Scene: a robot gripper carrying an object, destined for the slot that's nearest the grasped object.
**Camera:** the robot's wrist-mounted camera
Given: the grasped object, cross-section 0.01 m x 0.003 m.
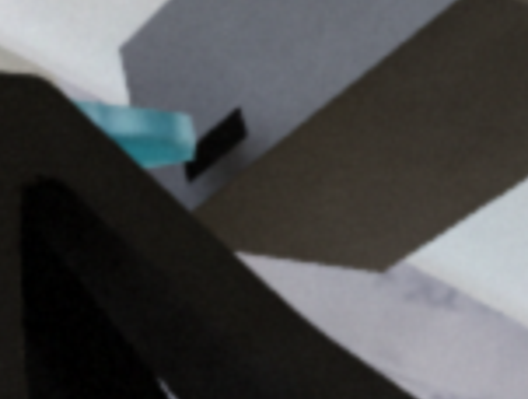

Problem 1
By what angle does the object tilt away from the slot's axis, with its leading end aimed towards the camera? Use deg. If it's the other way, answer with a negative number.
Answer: -1
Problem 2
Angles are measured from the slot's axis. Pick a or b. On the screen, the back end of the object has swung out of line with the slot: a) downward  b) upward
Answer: a
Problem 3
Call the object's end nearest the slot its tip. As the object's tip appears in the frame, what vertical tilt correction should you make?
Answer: Tip tilted down
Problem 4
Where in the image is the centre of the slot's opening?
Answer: (213, 145)
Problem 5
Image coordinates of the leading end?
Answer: (193, 144)
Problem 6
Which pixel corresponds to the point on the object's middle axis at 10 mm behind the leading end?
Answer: (120, 139)
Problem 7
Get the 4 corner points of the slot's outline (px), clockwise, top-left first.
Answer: (181, 154), (239, 105), (248, 135), (187, 185)
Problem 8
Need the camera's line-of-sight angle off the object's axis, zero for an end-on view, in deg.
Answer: 50°
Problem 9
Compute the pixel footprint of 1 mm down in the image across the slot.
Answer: 9.1
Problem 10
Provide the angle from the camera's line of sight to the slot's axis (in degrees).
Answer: 50°
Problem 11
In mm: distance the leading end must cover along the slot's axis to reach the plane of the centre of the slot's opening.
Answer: 3 mm
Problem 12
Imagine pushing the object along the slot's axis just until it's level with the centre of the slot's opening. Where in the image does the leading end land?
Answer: (213, 149)
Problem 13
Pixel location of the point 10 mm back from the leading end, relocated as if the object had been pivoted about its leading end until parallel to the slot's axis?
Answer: (121, 128)
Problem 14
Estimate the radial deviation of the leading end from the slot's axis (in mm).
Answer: 0 mm
